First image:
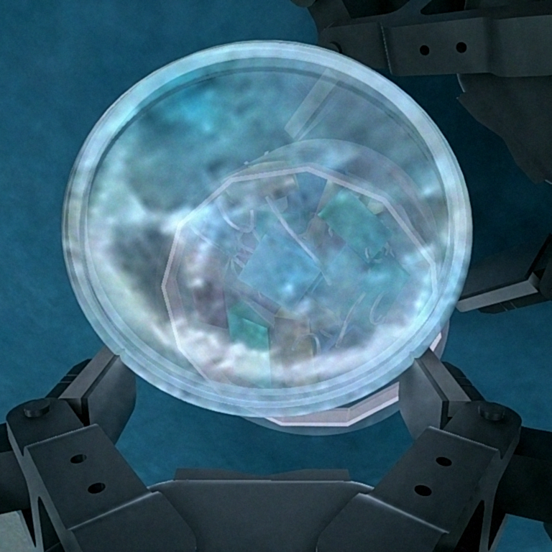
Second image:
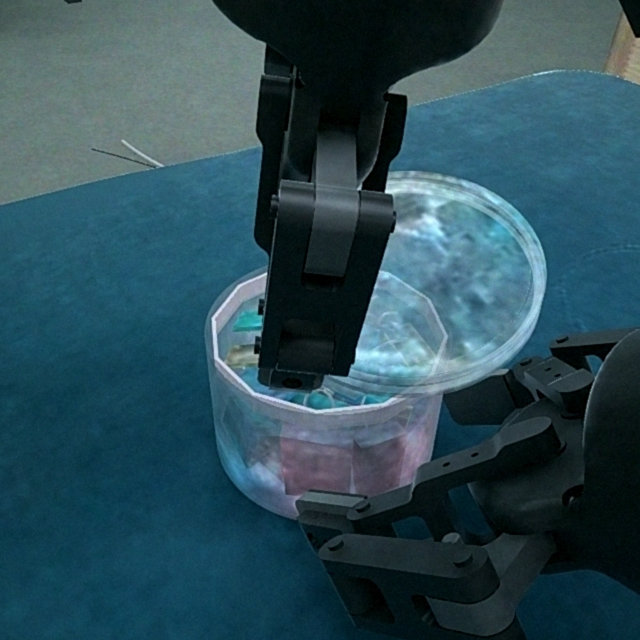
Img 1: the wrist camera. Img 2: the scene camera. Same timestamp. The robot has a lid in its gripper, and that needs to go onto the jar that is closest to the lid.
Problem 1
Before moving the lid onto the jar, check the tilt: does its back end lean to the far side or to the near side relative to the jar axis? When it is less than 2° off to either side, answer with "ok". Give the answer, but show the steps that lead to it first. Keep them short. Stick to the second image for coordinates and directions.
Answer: Leading end at [403, 283]
10 mm back along its center line: [403, 266]
If it were straight, that would be at [406, 261]
The difference has a component of 3.7 px to the near side
At about 1.51 px/mm, that's 3.7 / 1.51 = 2.5 mm
Its back end leans asin(2.5 / 10) = 14° that way, so its leading end points to the far side
Final answer: Near side
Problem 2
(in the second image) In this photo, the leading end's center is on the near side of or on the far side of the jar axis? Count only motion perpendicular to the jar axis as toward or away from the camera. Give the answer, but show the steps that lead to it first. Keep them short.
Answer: The second image: leading end at [403, 283], jar at [328, 327]
The first image: leading end at [267, 246], jar at [293, 310]
Let g be the gap along the axis, d the offset away from the second image's camera, and s the offset to the right in the second image
s ≈ 27.7 mm
In the second image it looks 17.6 mm out along the axis: 0.77 g + 0.63 d - 0.04 s = 17.6
In the first image it looks -14.0 mm across the axis (right is positive): -0.95 d - 0.32 s = -14.0
Solving: g = 19.9 mm, d = 5.4 mm
Final answer: Far side
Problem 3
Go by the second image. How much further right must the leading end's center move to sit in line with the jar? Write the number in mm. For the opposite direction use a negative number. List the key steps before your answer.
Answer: Leading end at [403, 283], jar at [328, 327]
Gap along the axis ≈ 19.9 mm
Pushed straight on, it lands at [398, 324]
Its miss has a component of 69.8 px right
Scale that way ≈ 2.52 px/mm
Offset = 69.8 / 2.52 = 27.7 mm
Final answer: -27.7
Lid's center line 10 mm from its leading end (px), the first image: [266, 262]
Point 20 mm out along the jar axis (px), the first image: [278, 339]
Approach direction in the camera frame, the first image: [0.25, -0.36, 0.90]
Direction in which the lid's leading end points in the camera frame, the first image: [0.01, -0.47, 0.88]
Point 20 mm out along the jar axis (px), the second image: [330, 286]
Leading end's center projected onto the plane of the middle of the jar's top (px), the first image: [284, 226]
